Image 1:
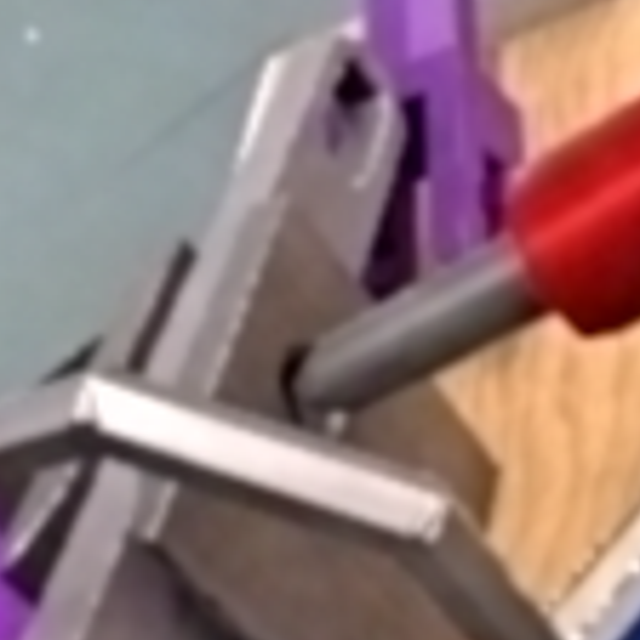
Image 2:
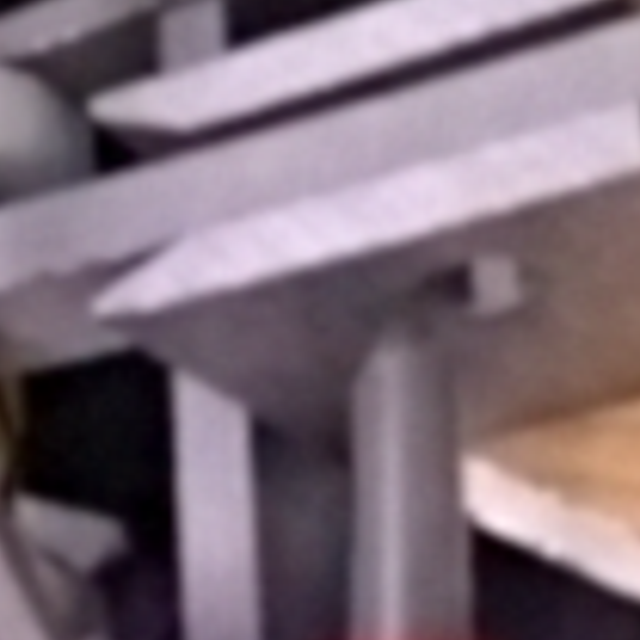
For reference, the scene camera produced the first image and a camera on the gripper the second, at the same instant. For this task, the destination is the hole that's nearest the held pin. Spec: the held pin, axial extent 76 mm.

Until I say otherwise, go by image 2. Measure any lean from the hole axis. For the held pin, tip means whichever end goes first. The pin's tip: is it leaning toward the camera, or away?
away
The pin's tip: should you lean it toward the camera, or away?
toward
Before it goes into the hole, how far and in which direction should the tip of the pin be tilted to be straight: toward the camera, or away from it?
11.8° toward the camera
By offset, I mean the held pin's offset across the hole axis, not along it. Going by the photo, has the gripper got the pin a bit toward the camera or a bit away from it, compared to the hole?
A bit toward the camera, 2 mm.
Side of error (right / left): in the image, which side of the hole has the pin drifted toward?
Left
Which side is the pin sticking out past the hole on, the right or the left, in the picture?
left
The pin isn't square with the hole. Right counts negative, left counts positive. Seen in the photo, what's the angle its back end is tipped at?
3.6°
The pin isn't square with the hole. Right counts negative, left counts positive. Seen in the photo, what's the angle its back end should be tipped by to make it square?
-3.6°
